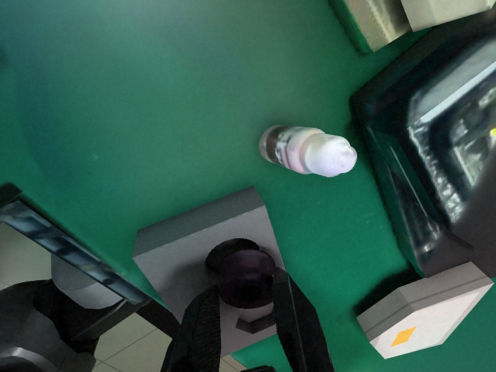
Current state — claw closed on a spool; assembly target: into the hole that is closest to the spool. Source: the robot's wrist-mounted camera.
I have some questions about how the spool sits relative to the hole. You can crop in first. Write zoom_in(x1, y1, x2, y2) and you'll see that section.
zoom_in(170, 170, 320, 320)
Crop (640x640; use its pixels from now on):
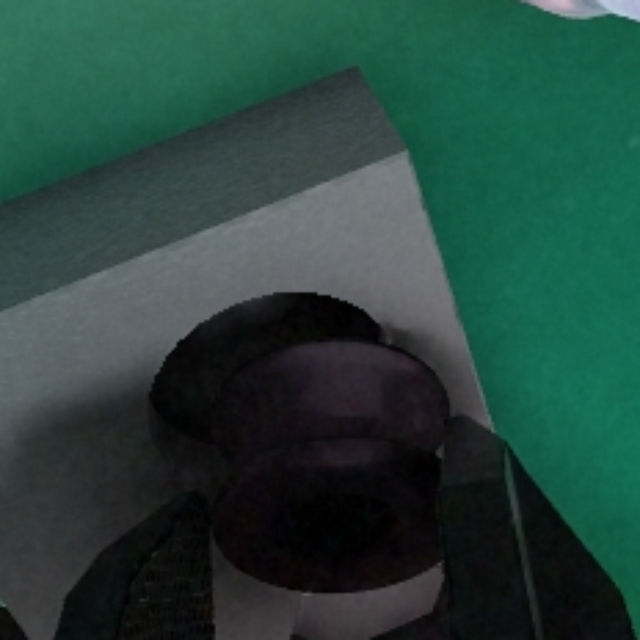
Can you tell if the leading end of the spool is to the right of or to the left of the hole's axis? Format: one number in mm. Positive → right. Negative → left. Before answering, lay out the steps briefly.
Leading end at [331, 416], hole at [276, 399]
Gap along the axis ≈ 5.2 mm
Pushed straight in, it lands at [322, 390]
Its miss has a component of 46.0 px right
Scale that way ≈ 7.12 px/mm
Offset = 46.0 / 7.12 = 6.5 mm
Answer: 6.5
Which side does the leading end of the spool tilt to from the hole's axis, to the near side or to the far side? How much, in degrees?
Near side, 7°
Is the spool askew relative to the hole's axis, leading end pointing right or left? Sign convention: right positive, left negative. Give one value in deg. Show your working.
Leading end at [331, 416]
10 mm back along its center line: [335, 481]
If it were straight, that would be at [350, 470]
The difference has a component of 17.4 px left
At about 7.7 px/mm, that's 17.4 / 7.7 = 2.3 mm
Its rear end leans asin(2.3 / 10) = 13° that way, so its leading end points right
Answer: 13
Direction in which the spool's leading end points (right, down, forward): [-0.05, -0.60, 0.80]
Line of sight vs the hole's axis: 45°
